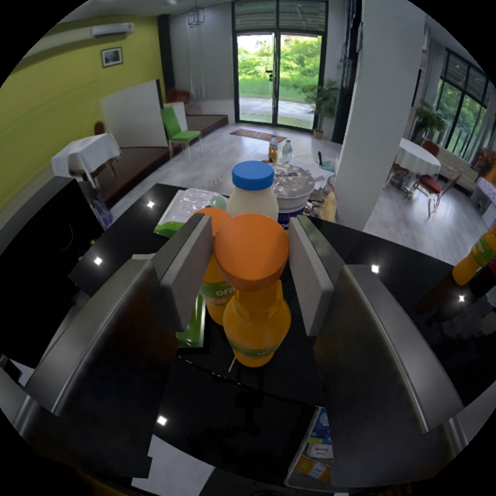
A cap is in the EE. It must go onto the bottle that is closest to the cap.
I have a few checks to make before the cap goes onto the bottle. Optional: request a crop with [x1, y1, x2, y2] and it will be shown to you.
[200, 220, 340, 360]
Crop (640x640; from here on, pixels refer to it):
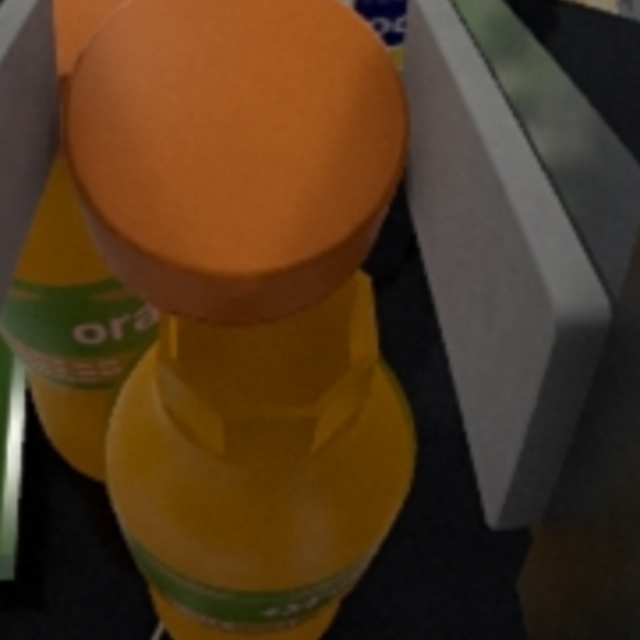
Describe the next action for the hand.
Swing the cap's top 14° farther from the camera, pivoting on its leading end. Move the cap 4.3 mm right and 7.8 mm closer to the camera. Then slide it straight on.
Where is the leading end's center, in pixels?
(233, 181)
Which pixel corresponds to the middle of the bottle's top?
(267, 318)
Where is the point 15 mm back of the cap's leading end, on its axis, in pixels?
(235, 119)
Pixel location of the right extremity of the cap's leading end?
(384, 187)
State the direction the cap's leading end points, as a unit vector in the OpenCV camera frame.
[0.00, 0.44, 0.90]
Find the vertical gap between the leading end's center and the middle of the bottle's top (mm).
15.7 mm
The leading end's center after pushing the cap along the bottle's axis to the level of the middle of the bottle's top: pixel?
(233, 259)
